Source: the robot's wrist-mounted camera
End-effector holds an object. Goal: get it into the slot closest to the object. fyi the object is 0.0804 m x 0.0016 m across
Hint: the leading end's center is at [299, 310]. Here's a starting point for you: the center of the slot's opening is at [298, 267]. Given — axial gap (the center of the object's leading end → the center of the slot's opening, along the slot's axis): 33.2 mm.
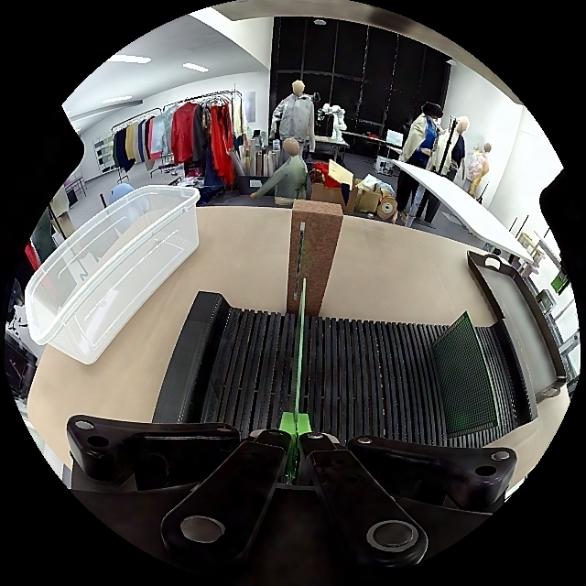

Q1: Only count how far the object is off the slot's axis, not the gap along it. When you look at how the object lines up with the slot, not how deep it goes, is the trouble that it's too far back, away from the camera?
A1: Yes
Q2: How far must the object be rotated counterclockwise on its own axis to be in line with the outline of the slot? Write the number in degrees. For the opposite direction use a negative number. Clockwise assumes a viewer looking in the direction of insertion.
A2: 0
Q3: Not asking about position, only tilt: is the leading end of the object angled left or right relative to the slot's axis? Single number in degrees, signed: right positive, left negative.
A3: 0
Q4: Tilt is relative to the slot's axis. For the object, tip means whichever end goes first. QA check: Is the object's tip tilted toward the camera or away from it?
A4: The tip is tilted 3° away from the camera.
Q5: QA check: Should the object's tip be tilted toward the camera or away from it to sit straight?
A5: The tip should be tilted 3° toward the camera.
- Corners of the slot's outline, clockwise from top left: [300, 230], [303, 230], [296, 295], [294, 295]
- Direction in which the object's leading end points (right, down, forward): [0.07, -0.72, 0.69]
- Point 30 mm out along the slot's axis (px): [296, 291]
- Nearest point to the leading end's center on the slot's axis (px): [295, 294]
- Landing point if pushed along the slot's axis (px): [301, 284]
